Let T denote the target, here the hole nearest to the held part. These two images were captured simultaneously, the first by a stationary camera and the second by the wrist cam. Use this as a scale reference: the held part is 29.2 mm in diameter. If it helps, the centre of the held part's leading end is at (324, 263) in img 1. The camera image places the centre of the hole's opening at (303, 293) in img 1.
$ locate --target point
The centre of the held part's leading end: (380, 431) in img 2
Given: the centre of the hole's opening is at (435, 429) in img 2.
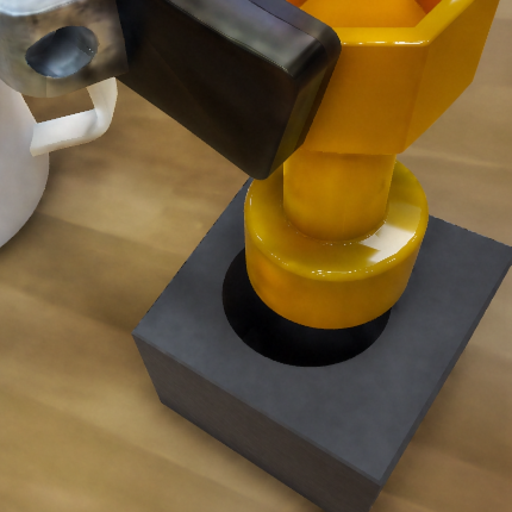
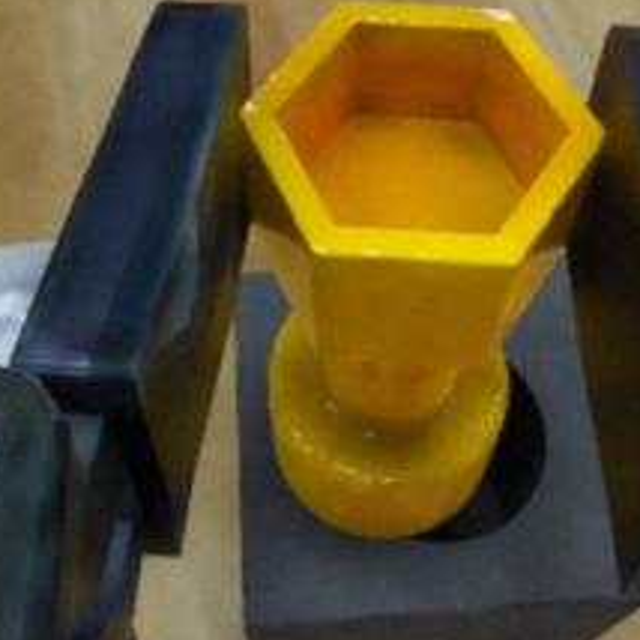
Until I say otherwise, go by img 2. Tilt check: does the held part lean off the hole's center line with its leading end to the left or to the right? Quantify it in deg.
0°

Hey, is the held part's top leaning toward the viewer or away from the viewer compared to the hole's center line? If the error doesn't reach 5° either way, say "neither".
neither

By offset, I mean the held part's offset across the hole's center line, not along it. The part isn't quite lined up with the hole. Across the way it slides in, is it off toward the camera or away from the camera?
toward

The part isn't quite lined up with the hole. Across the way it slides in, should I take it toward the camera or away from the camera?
away
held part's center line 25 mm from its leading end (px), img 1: (334, 185)
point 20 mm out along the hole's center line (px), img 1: (307, 236)
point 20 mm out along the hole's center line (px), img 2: (452, 369)
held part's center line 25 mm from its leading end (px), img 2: (390, 353)
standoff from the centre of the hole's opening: 0.3 mm
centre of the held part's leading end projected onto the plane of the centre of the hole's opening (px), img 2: (380, 432)
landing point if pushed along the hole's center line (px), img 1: (324, 263)

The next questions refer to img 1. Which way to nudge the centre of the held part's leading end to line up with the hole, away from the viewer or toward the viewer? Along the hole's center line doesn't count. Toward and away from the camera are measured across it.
toward

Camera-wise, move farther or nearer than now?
Nearer
